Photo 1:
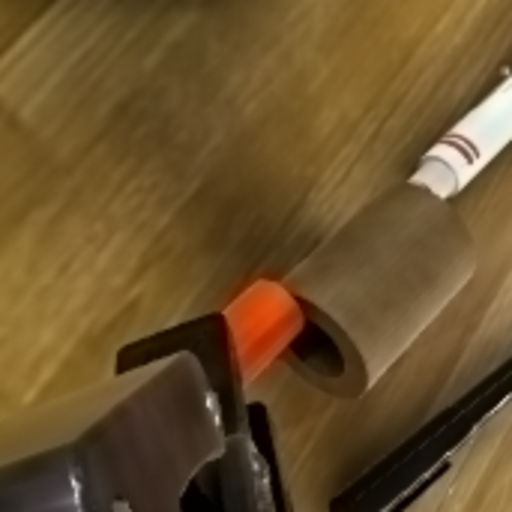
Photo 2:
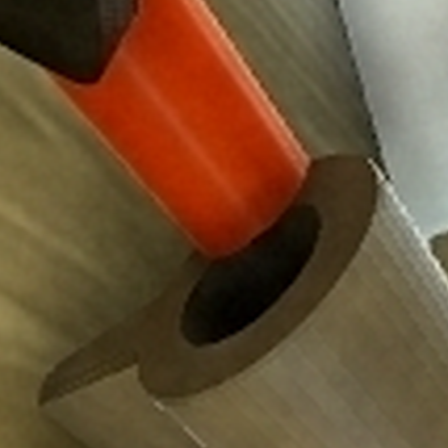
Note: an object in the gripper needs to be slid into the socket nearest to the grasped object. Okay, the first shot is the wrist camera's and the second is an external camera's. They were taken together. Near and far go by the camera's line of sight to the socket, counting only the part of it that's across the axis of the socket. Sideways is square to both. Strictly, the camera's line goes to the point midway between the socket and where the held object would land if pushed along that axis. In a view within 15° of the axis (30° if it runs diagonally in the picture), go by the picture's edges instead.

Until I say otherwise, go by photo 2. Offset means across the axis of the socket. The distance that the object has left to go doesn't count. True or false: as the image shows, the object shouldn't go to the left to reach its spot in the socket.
False
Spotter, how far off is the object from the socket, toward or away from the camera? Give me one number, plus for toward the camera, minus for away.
-10.5 mm
